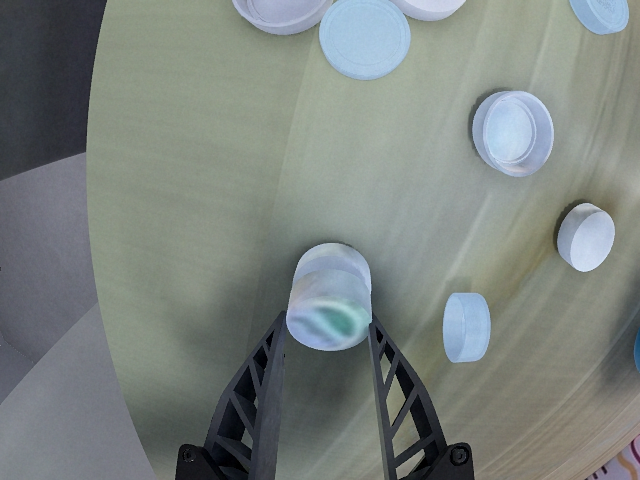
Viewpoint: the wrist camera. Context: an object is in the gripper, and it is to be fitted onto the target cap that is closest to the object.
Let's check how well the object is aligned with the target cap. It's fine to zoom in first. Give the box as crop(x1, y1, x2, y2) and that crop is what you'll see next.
crop(260, 200, 410, 350)
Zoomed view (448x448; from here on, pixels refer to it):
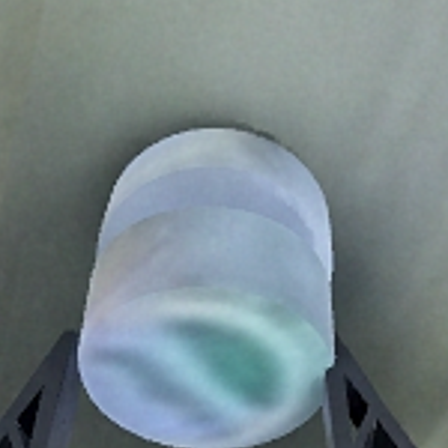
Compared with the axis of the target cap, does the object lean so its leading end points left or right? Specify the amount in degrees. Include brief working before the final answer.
Leading end at [210, 296]
10 mm back along its center line: [207, 351]
If it were straight, that would be at [205, 340]
The difference has a component of 3.0 px right
At about 7.8 px/mm, that's 3.0 / 7.8 = 0.4 mm
Its back end leans asin(0.4 / 10) = 2° that way, so its leading end points left
Answer: left, 2°
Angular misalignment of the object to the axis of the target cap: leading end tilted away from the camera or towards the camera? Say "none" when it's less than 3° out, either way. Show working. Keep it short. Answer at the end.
If it were straight, the object would be seen about 35° from end-on
It's seen about 45° from end-on
Its back end leans 45 - 35 = 10° away from the camera, so its leading end points towards the camera
Answer: towards
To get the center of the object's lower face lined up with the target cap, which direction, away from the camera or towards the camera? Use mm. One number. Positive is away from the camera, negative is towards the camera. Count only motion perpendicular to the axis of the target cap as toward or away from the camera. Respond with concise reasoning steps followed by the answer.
Leading end at [210, 296], target cap at [213, 273]
Gap along the axis ≈ 6.5 mm
Pushed straight on, it lands at [212, 271]
Its miss has a component of 1.8 px towards the camera
Scale that way ≈ 5.85 px/mm
Offset = 1.8 / 5.85 = 0.3 mm
Answer: 0.3
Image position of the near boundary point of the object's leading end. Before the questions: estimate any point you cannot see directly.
[220, 204]
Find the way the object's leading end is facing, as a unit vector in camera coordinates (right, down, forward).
[0.06, -0.56, 0.83]
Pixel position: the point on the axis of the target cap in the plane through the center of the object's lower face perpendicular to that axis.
[210, 298]
